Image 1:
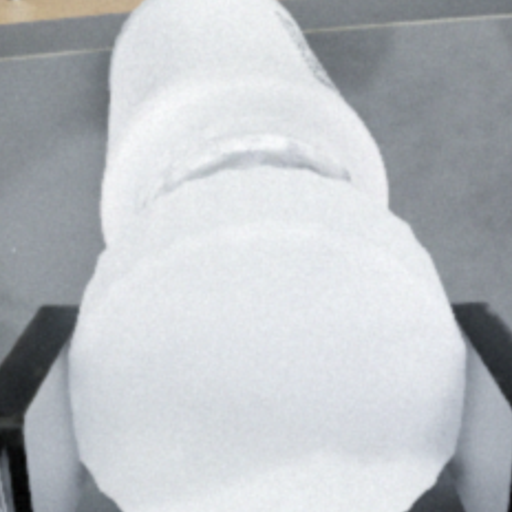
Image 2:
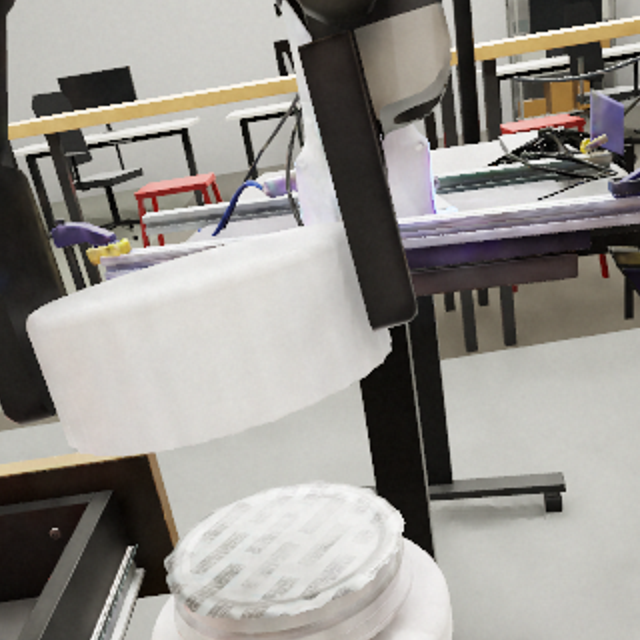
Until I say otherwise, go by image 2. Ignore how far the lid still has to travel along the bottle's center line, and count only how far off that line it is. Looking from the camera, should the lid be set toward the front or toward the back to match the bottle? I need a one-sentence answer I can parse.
It should be set toward the front.
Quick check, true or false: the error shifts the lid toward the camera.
False
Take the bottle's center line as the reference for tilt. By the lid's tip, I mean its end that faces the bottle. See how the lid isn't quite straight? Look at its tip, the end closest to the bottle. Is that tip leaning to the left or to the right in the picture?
Right
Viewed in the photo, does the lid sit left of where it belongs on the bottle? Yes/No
Yes
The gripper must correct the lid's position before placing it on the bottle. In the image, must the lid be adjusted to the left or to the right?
To the right
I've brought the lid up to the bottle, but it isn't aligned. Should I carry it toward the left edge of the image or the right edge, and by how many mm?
The right edge, 2.2 mm
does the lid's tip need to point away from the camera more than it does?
yes
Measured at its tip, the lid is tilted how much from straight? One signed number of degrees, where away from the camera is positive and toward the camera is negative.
-7°
